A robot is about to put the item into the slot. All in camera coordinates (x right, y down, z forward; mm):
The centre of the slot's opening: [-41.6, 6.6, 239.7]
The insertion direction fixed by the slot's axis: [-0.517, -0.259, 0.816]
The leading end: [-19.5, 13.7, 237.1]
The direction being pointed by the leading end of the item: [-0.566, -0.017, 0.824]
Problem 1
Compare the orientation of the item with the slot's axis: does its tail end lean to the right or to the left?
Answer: Right

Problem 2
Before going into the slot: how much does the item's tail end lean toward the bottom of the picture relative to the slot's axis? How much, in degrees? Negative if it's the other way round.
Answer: -13.5

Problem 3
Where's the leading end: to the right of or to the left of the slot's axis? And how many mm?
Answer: 16 mm right

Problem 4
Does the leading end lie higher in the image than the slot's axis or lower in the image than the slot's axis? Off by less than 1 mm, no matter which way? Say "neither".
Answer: Lower
